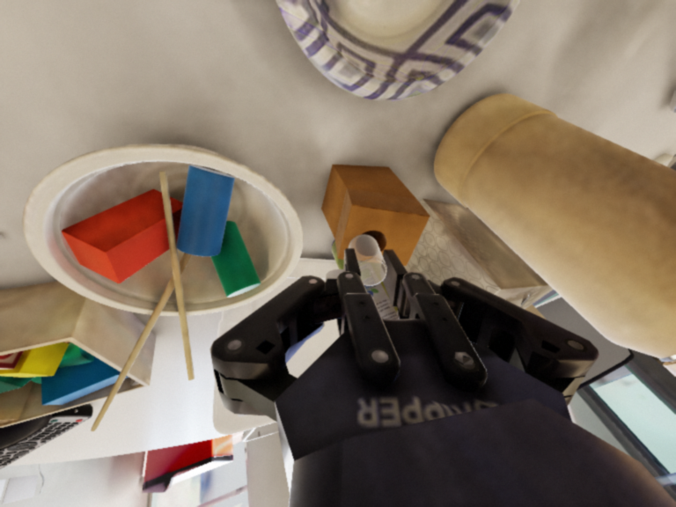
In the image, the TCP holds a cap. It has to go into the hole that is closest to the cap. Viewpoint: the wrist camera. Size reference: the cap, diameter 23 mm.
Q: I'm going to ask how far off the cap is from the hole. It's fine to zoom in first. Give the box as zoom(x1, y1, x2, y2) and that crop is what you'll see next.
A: zoom(300, 210, 400, 310)
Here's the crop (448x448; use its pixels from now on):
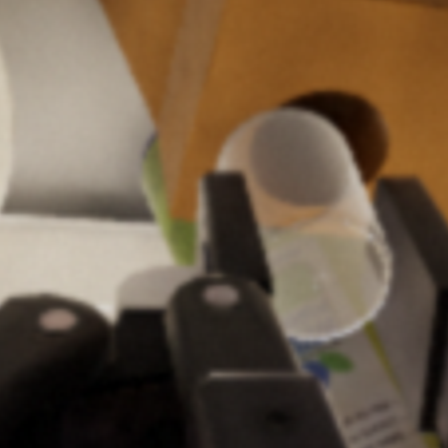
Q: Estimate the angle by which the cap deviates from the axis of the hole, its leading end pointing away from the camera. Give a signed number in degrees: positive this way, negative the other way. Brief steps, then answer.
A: If it were straight, the cap would be seen about 38° from end-on
It's seen about 26° from end-on
Its back end leans 38 - 26 = 12° towards the camera, so its leading end points away from the camera
Answer: 12
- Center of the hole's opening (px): (319,151)
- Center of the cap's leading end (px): (283,171)
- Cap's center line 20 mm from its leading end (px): (301,225)
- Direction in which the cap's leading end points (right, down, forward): [-0.05, -0.44, 0.90]
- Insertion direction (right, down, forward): [-0.09, -0.60, 0.79]
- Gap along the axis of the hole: 4.8 mm
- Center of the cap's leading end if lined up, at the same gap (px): (324,167)
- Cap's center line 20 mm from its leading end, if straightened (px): (305,246)
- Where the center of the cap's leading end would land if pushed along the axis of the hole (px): (278,155)
